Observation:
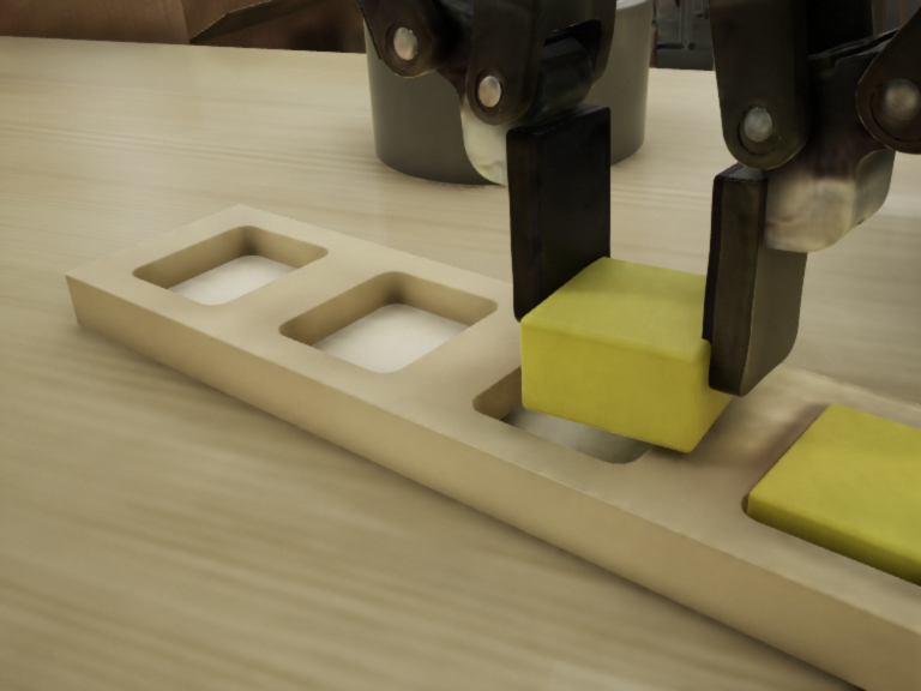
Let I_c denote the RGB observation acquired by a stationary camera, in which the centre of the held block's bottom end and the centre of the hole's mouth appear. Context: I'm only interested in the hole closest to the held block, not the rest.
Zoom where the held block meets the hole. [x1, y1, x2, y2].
[391, 110, 921, 640]
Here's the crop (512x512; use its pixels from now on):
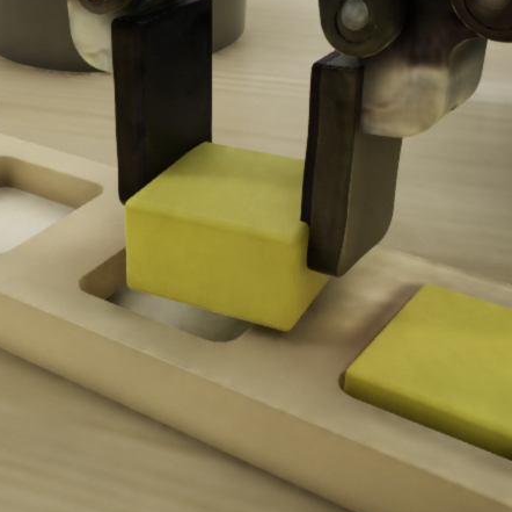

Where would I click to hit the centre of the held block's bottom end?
[239, 271]

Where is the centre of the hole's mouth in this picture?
[201, 269]

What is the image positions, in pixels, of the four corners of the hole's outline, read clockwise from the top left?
[68, 285], [180, 208], [330, 254], [227, 348]

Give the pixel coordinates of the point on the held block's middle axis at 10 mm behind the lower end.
[241, 222]

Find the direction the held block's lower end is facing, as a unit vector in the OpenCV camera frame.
[0.05, 0.89, 0.46]

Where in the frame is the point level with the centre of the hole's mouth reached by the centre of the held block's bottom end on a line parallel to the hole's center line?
[239, 278]

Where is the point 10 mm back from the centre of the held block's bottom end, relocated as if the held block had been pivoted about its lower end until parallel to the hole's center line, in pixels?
[241, 223]

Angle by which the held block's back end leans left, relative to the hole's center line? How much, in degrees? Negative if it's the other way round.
-0.1

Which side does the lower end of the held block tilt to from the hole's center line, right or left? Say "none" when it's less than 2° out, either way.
none

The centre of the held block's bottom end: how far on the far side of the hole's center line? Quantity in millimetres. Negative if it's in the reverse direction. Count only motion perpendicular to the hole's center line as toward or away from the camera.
-2.6

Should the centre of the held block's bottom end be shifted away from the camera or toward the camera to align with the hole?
away

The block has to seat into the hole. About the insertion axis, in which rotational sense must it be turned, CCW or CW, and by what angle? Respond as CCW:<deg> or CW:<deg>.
CW:7.2

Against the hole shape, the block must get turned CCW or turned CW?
CW

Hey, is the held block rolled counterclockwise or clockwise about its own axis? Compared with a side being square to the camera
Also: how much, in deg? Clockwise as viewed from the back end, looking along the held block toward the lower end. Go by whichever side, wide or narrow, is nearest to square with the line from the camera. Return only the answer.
22.7° clockwise

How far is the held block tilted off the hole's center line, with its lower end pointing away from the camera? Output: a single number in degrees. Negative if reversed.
-1.3
